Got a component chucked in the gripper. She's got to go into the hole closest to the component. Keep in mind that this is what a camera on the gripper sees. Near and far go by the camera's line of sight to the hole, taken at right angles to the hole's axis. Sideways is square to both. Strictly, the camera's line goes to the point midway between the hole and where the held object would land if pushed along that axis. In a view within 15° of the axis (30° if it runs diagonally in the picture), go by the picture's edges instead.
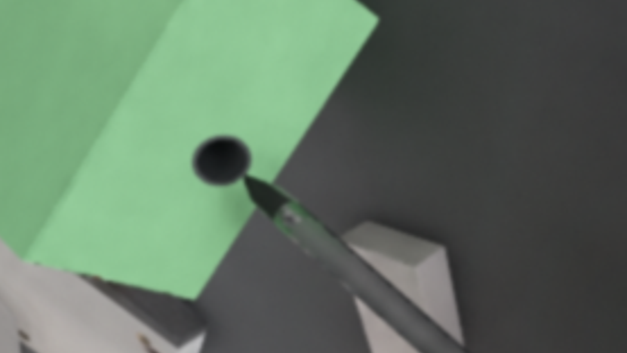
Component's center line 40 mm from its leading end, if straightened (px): (385, 303)
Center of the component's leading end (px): (246, 177)
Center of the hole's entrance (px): (222, 161)
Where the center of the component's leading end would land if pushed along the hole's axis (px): (226, 158)
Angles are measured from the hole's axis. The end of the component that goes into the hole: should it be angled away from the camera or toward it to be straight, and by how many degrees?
Away from the camera, 4°
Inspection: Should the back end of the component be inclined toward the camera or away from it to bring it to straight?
The back end should be inclined 4° toward the camera.
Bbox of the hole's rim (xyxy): [196, 139, 247, 182]
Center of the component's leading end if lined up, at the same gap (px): (243, 179)
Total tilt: 4°
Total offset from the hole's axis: 0.8 mm
